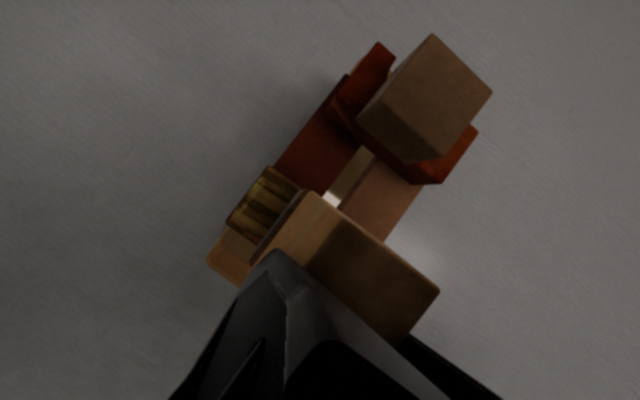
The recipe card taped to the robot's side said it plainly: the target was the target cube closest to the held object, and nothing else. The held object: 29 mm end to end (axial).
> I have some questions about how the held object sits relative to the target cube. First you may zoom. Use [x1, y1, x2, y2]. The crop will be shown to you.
[220, 130, 450, 360]
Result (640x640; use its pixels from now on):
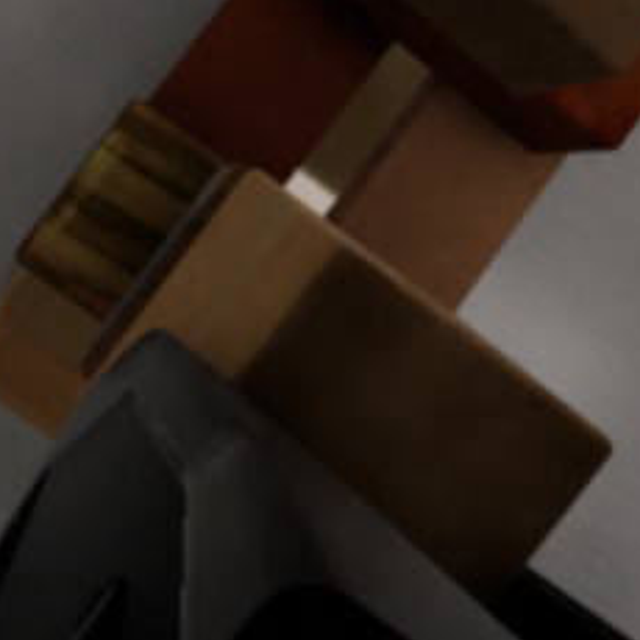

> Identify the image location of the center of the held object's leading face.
(274, 354)

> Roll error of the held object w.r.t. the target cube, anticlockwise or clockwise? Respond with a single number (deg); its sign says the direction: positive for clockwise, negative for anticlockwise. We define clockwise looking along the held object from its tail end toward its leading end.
-1

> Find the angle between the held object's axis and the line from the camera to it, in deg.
27°

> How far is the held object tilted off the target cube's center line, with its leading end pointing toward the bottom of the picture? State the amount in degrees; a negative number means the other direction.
-12

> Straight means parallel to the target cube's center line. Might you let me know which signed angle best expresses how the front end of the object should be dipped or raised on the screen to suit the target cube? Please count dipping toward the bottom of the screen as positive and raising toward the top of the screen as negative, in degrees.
+12°

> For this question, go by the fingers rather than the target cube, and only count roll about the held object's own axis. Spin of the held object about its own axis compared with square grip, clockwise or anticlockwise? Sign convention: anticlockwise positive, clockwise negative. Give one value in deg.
-1

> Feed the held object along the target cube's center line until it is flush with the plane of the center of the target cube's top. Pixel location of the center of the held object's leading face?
(267, 343)

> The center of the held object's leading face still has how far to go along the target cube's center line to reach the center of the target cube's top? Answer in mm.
Can't tell exactly from nearly end-on: about 2 to 13 mm. A side view would help.

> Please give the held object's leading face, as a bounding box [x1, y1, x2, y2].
[74, 162, 457, 526]

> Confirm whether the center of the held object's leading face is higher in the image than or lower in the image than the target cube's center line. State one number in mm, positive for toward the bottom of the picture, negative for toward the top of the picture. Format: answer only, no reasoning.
0

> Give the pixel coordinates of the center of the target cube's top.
(262, 342)

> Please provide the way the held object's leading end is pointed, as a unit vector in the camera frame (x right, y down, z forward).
[-0.23, -0.21, 0.95]
